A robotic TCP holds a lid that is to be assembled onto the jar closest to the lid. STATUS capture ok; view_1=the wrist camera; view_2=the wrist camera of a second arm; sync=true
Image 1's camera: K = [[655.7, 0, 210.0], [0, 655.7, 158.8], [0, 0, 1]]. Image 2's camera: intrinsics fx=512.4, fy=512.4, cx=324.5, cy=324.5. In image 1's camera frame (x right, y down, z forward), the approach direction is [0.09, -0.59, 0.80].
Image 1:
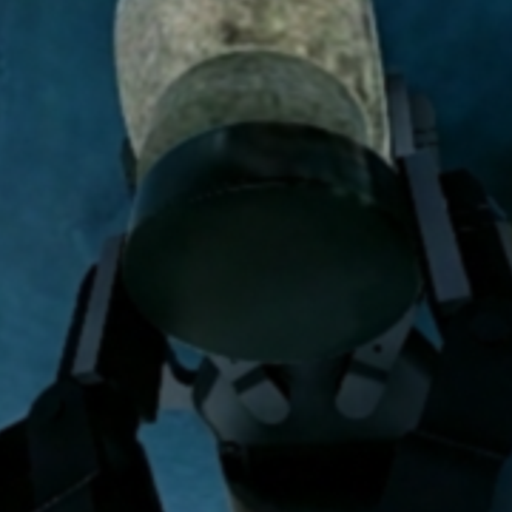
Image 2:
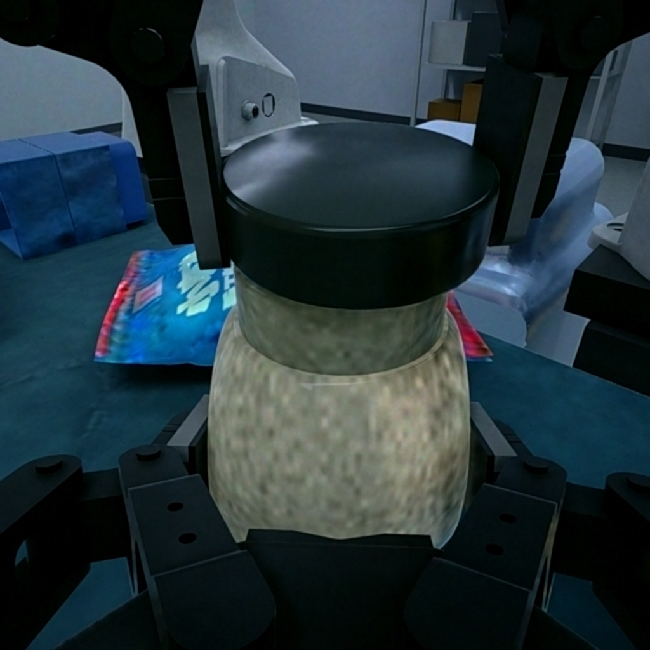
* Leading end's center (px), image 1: (269, 222)
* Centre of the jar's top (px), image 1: (253, 190)
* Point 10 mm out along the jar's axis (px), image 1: (252, 219)
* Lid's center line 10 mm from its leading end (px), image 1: (269, 257)
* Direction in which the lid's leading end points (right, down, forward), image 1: [0.07, -0.68, 0.73]
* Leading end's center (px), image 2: (355, 236)
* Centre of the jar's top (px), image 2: (341, 257)
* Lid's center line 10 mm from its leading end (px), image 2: (356, 197)
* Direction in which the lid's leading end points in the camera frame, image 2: [0.01, 0.78, 0.63]
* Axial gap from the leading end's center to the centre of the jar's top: 7.4 mm
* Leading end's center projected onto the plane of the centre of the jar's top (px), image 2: (354, 264)
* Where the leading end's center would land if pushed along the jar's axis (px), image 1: (269, 201)
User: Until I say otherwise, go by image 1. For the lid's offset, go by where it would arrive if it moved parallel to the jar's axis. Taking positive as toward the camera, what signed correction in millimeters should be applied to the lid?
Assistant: +2.9 mm
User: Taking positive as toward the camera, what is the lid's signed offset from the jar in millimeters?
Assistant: -2.9 mm
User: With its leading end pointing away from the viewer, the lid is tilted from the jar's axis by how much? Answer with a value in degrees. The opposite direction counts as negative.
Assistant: -6
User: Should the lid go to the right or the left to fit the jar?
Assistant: It should go to the left.
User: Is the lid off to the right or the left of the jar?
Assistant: It's off to the right.
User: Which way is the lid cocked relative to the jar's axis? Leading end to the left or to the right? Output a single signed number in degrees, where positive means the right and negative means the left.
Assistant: -1
